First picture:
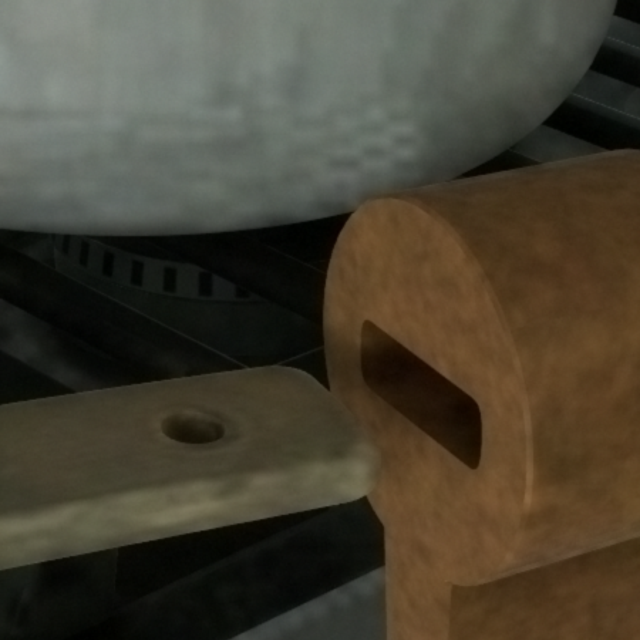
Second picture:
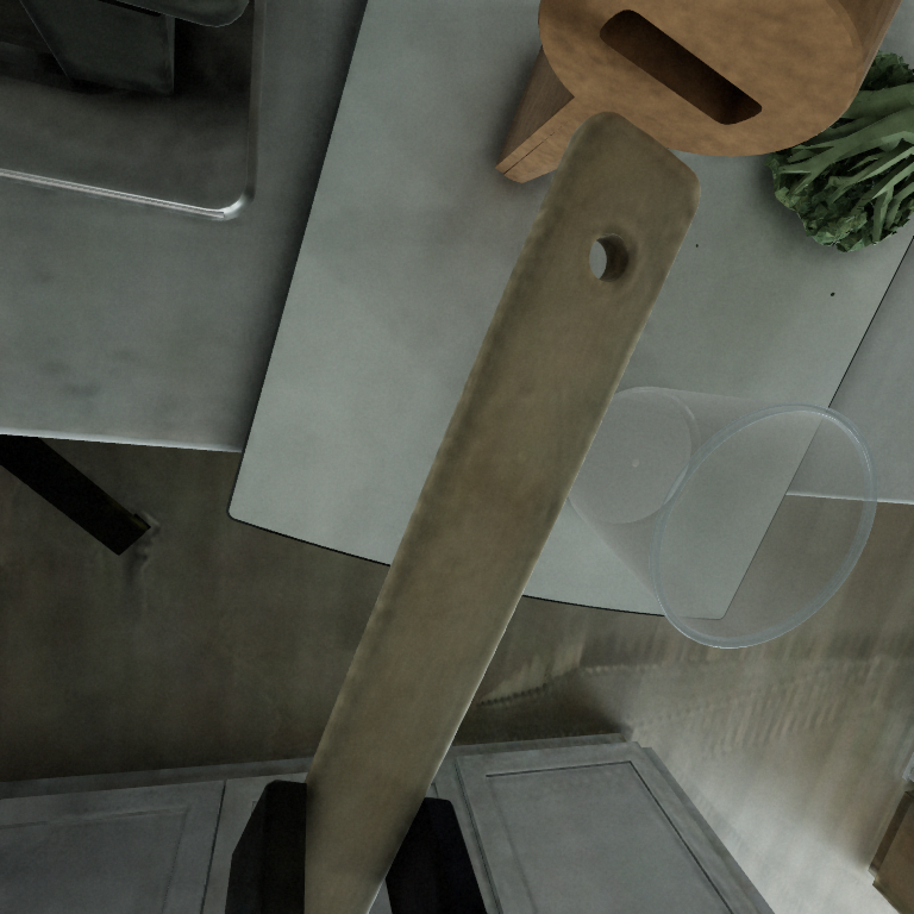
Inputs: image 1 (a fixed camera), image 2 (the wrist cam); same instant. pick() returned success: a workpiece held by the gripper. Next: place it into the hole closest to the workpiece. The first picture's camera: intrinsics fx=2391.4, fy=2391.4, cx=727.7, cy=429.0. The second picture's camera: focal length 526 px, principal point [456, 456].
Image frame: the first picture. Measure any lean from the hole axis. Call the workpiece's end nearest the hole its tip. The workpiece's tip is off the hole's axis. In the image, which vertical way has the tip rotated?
Down
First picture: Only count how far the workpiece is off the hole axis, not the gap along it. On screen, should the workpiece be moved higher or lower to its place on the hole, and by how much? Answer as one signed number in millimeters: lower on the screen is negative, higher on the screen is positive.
+1.8 mm
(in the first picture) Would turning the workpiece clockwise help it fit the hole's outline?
No.
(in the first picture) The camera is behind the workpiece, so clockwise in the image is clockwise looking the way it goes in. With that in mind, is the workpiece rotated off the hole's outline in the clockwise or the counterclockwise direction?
It's rotated off in the clockwise direction.
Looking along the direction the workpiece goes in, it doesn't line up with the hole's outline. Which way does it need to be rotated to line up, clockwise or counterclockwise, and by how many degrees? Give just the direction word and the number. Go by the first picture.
counterclockwise 3
